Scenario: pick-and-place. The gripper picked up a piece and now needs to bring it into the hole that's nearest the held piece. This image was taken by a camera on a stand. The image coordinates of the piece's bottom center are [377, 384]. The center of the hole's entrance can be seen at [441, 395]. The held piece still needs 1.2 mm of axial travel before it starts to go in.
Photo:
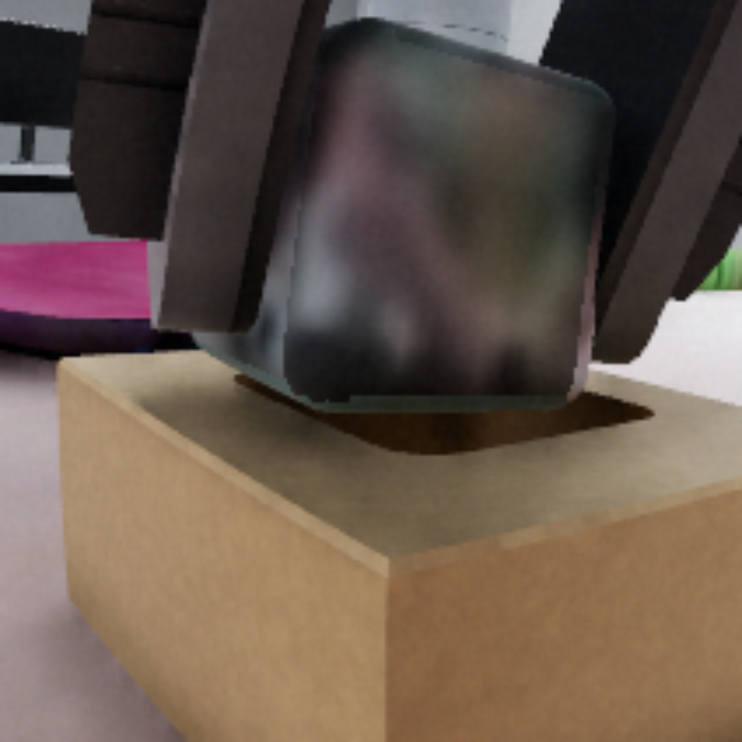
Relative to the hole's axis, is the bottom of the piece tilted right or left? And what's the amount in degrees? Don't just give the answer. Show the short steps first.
Bottom at [377, 384]
20 mm back along its center line: [411, 127]
If it were straight, that would be at [397, 125]
The difference has a component of 13.7 px right
At about 12.95 px/mm, that's 13.7 / 12.95 = 1.1 mm
Its rear end leans asin(1.1 / 20) = 3° that way, so its bottom points left
=> 3 degrees left

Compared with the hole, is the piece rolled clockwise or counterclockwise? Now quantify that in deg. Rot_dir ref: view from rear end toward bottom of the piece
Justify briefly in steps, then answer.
Across its bottom, its midline runs from [231, 380] to [502, 387]
Matched to the hole, that would run from [237, 383] to [494, 385]
So it's rolled about 5° clockwise
=> 5 degrees clockwise

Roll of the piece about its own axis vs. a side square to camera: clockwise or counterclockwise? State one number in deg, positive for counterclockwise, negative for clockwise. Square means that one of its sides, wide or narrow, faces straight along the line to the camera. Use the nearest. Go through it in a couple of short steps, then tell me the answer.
Across its bottom, its midline runs from [231, 380] to [502, 387]
Square to the camera, that would run from [224, 366] to [531, 401]
So it's rolled about 30° counterclockwise
=> 30

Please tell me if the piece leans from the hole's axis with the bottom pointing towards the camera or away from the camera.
Towards

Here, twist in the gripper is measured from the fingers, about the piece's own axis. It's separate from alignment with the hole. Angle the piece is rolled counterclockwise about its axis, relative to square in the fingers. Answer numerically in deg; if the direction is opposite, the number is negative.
11

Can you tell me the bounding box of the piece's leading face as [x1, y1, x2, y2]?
[178, 351, 603, 420]

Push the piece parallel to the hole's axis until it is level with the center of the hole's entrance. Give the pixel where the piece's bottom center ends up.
[376, 400]
